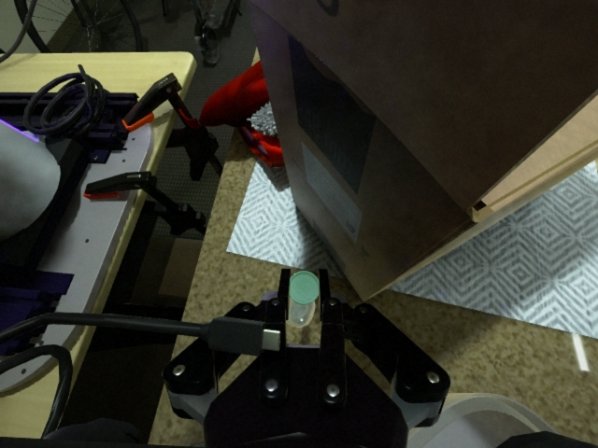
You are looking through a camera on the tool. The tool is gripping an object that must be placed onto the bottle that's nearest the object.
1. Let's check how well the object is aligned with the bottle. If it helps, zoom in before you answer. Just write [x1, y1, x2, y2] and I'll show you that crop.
[260, 250, 360, 350]
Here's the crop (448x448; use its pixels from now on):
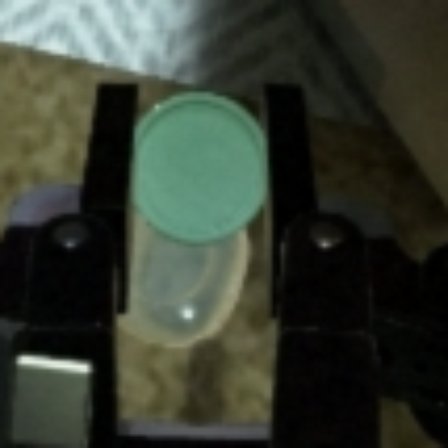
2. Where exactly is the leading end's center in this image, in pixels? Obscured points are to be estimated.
(196, 177)
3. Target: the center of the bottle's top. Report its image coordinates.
(160, 252)
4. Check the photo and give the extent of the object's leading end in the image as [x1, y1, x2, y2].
[131, 110, 262, 246]
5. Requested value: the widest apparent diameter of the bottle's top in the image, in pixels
103
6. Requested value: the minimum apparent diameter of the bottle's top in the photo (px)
96
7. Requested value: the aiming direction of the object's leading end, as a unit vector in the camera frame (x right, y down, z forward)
[0.01, 0.35, 0.94]
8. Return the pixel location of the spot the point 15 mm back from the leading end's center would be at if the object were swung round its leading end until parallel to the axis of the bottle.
(191, 167)
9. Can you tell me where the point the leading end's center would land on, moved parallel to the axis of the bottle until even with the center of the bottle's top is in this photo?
(202, 187)
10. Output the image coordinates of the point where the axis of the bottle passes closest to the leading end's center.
(151, 247)
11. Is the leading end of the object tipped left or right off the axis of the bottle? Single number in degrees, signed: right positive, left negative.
-4
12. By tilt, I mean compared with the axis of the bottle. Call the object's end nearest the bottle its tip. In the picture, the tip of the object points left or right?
left
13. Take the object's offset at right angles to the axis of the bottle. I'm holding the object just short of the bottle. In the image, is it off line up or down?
up
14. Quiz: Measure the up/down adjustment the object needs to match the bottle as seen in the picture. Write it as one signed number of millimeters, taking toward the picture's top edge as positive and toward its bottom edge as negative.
-12.3 mm
